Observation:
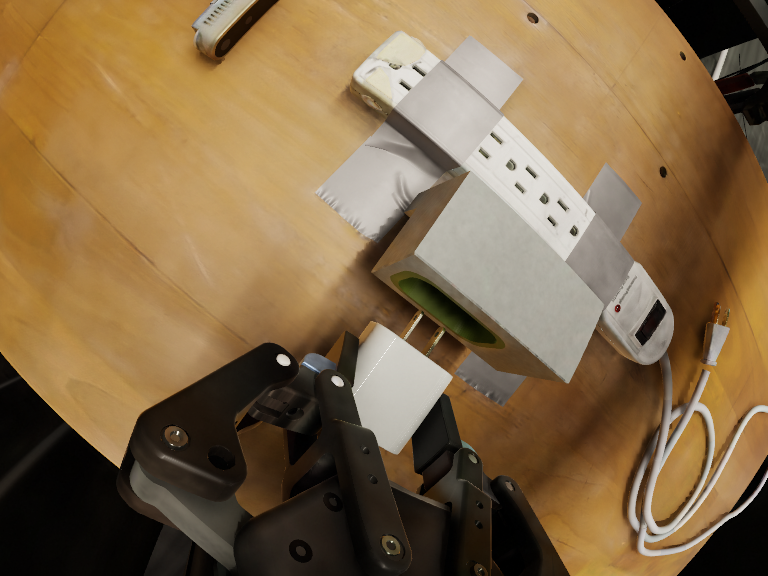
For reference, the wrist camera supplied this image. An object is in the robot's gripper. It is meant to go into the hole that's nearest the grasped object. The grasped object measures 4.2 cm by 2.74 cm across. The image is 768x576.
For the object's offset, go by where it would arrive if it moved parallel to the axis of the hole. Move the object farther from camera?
No
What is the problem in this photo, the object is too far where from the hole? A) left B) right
A
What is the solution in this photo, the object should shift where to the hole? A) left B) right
B
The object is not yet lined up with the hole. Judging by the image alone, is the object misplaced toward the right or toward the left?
Toward the left
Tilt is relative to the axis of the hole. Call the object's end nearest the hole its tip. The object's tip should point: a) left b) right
a
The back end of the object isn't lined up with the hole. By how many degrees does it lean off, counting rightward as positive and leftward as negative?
-1.6°
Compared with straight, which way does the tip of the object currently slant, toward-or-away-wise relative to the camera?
Toward the camera
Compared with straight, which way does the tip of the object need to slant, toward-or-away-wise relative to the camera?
Away from the camera
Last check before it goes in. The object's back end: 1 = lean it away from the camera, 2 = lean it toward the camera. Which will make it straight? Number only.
2
